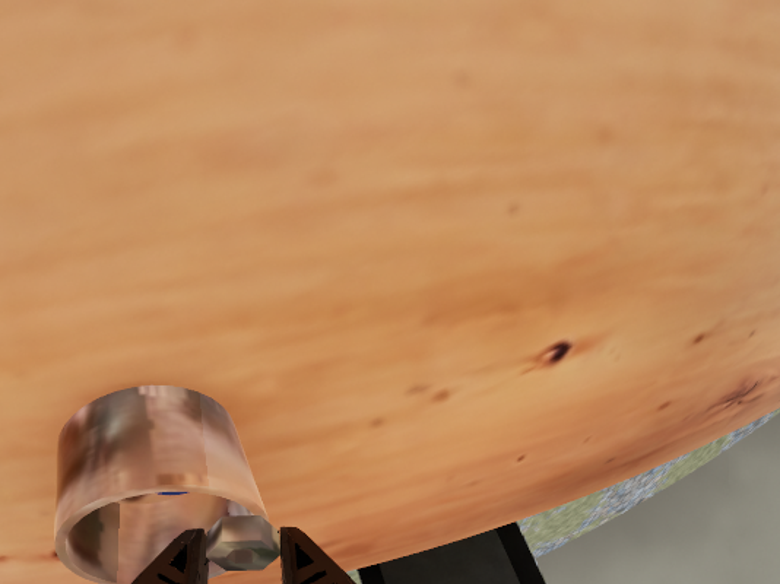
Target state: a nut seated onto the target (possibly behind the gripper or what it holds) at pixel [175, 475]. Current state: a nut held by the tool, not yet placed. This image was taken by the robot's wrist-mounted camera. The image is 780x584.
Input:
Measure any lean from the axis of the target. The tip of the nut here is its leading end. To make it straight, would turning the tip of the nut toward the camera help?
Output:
Yes
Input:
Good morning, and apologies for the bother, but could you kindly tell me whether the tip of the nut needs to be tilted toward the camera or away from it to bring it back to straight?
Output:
Toward
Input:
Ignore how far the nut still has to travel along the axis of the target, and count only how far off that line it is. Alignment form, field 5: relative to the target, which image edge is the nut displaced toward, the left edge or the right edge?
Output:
Right edge
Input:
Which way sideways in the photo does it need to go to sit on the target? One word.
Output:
left
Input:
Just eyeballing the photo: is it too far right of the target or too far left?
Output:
It's too far right.
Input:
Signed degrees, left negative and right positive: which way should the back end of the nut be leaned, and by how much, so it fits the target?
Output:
+10°
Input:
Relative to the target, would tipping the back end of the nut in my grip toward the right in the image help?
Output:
Yes
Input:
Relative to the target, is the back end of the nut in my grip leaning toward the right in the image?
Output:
No
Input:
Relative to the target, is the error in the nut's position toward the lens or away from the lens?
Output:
Toward the lens
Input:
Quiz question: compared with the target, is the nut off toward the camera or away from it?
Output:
Toward it
